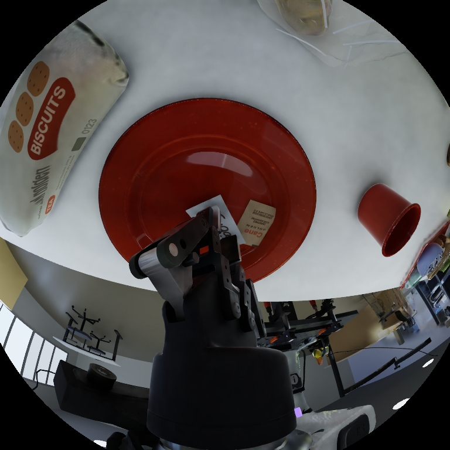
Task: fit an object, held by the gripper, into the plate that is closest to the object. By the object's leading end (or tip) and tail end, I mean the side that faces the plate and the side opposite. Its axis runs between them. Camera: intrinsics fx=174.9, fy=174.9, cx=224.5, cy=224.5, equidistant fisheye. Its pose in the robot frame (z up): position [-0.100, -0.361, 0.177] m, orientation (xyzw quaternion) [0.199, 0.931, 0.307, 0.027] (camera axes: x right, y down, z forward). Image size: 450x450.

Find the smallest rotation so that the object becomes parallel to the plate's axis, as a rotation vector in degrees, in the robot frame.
[-1, -14, 0]
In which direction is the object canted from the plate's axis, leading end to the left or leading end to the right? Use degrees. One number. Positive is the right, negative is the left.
13
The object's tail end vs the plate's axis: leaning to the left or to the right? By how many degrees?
13 degrees left
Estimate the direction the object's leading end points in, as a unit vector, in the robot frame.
[-0.24, 0.02, -0.97]
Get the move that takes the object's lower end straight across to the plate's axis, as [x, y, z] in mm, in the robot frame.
[11.4, -4.7, 0.0]
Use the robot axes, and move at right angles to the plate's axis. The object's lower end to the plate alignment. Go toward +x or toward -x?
+x
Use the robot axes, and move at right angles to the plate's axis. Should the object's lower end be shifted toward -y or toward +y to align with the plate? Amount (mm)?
4.7 mm -y
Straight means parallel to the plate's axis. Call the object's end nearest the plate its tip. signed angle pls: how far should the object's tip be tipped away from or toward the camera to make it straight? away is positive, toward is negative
+5°
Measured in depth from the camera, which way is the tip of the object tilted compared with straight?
Toward the camera
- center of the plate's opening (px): [206, 222]
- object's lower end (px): [218, 225]
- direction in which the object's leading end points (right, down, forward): [0.16, -0.64, 0.75]
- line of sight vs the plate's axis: 35 degrees
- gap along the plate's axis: 7.0 mm
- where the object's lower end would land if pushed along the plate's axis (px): [217, 221]
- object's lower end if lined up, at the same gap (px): [206, 225]
